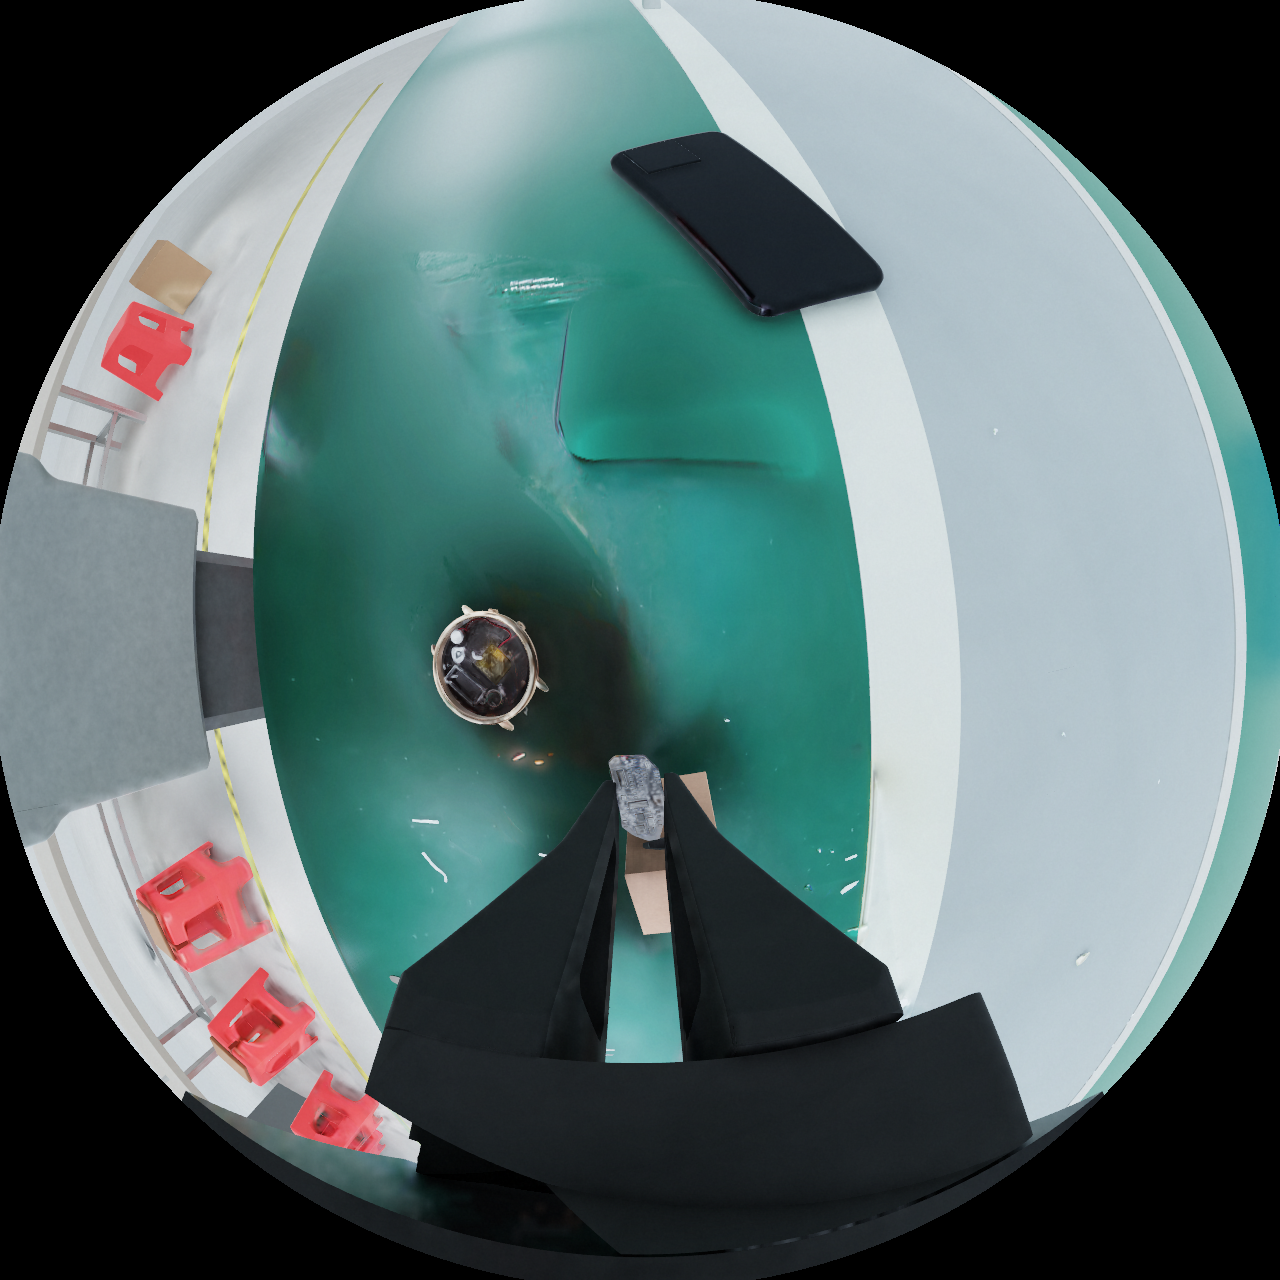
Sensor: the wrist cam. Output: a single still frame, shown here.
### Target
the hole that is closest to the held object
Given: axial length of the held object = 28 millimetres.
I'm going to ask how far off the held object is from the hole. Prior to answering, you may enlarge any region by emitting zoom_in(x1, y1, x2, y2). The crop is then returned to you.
zoom_in(590, 690, 770, 870)
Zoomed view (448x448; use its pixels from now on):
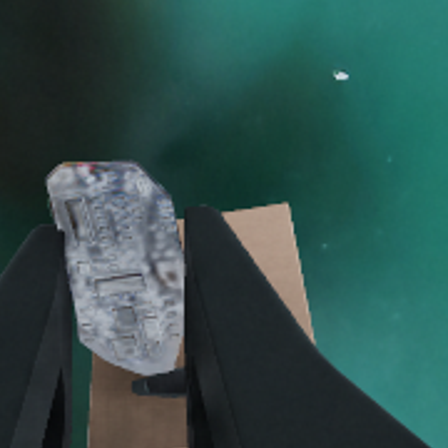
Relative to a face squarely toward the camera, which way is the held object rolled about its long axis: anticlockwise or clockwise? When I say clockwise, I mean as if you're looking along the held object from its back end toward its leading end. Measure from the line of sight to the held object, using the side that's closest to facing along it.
Clockwise
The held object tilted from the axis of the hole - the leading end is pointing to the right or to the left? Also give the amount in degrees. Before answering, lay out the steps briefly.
Leading end at x=152, y=372
20 mm back along its center line: x=114, y=229
If it were straight, that would be at x=118, y=228
The difference has a component of 4.6 px to the left
At about 10.18 px/mm, that's 4.6 / 10.18 = 0.5 mm
Its back end leans asin(0.5 / 20) = 1° that way, so its leading end points to the right
So: 1 degree right
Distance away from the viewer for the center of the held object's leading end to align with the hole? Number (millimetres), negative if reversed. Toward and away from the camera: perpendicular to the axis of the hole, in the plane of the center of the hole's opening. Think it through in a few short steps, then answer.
Leading end at x=152, y=372, hole at x=210, y=378
Gap along the axis ≈ 4.5 mm
Pushed straight in, it lands at x=159, y=400
Its miss has a component of 11.6 px toward the viewer
Scale that way ≈ 6.09 px/mm
Offset = 11.6 / 6.09 = 1.9 mm
So: 1.9
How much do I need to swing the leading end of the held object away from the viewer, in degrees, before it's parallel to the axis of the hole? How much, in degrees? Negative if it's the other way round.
0
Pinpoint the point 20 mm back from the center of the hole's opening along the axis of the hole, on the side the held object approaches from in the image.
x=182, y=240
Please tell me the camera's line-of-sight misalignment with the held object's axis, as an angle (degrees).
48
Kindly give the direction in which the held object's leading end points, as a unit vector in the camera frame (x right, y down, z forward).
[0.20, 0.93, 0.30]
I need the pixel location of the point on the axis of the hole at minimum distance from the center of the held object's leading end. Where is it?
x=204, y=349
